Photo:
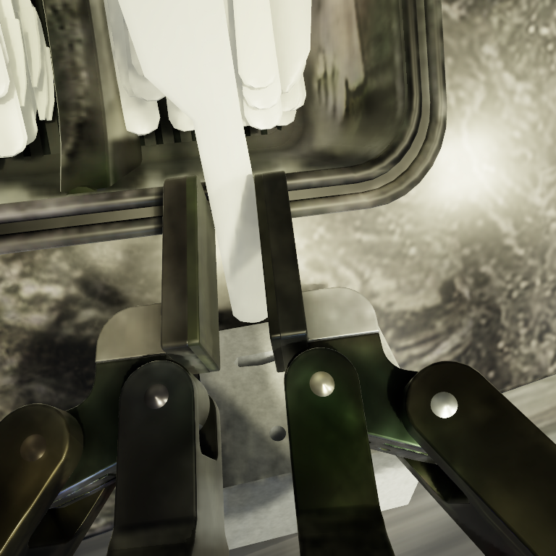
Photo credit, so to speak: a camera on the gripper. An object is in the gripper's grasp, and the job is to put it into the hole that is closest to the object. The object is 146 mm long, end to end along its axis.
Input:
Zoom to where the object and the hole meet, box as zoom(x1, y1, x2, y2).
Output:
zoom(100, 190, 380, 470)
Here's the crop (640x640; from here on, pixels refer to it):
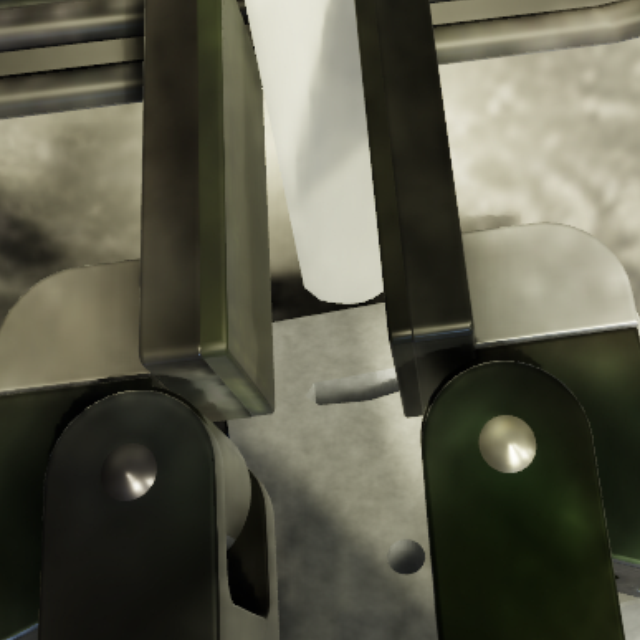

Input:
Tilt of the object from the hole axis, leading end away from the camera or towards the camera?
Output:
away

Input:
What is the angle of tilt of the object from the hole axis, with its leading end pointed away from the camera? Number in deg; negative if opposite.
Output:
8

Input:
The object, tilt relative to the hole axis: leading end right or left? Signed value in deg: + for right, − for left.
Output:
6

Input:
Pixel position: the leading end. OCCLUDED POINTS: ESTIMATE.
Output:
(361, 297)

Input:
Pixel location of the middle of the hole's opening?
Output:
(362, 387)

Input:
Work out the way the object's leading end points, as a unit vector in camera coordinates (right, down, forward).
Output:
[0.10, 0.62, 0.78]

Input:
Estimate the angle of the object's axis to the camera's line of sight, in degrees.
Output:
34°

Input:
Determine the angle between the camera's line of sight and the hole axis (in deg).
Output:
37°

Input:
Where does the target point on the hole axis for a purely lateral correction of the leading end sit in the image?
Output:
(358, 297)

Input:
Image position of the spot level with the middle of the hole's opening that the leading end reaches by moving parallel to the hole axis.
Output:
(365, 387)

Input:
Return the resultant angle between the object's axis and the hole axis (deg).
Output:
10°
